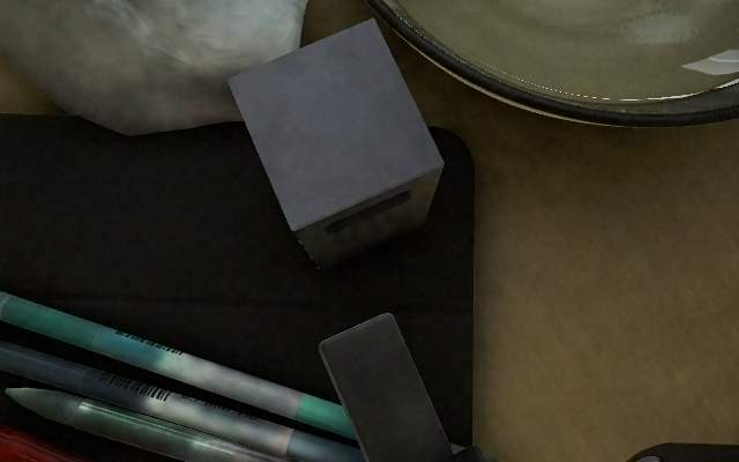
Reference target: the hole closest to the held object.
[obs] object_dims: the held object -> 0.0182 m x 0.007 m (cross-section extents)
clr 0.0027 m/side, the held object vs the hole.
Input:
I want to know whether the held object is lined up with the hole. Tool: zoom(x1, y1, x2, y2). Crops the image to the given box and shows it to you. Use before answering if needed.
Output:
zoom(100, 52, 510, 462)
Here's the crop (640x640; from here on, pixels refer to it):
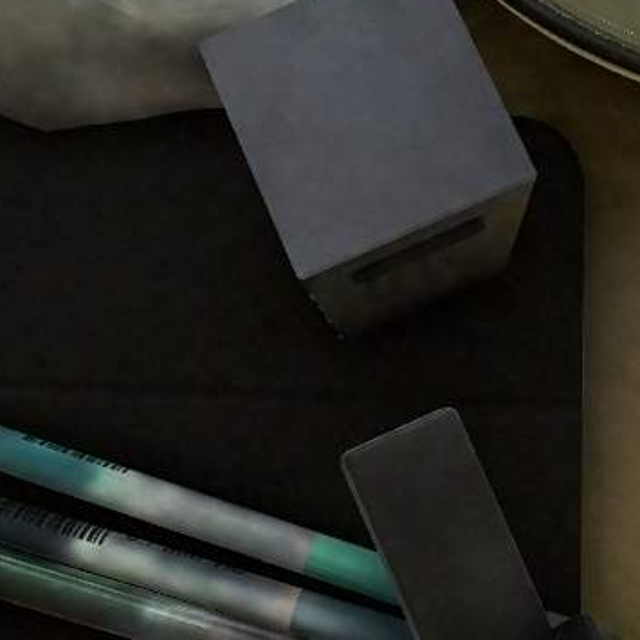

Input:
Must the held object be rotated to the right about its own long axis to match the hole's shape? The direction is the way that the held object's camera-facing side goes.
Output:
no

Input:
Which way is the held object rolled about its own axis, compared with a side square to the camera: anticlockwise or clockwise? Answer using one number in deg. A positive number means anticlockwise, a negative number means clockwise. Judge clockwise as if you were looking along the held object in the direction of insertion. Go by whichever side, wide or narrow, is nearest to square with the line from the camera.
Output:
-14

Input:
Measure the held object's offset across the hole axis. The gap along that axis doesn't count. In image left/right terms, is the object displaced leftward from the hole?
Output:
Yes

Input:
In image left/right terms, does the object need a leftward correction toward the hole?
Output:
No

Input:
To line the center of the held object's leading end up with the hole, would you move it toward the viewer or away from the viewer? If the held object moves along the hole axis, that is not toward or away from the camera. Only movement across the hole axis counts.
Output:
away

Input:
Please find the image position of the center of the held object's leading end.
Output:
[395, 429]

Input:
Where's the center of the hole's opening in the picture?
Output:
[419, 250]

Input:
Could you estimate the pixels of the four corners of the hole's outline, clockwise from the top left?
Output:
[347, 273], [489, 211], [485, 230], [354, 287]

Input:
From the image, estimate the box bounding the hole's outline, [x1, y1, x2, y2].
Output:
[347, 211, 489, 287]

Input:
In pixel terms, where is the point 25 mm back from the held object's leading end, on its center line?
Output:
[464, 590]

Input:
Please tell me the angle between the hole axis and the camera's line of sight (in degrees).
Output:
78°

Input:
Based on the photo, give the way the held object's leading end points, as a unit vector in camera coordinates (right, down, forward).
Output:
[-0.40, -0.91, 0.09]

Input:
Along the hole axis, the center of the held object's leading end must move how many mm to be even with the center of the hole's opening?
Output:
24.2 mm

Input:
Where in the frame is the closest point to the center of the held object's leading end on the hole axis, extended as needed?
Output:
[484, 392]

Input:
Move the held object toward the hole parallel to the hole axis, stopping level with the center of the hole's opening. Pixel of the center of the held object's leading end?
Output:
[330, 281]

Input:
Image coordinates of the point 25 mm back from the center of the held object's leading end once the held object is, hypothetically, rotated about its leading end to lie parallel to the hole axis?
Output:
[466, 592]

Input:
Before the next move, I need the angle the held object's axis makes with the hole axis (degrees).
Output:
5°
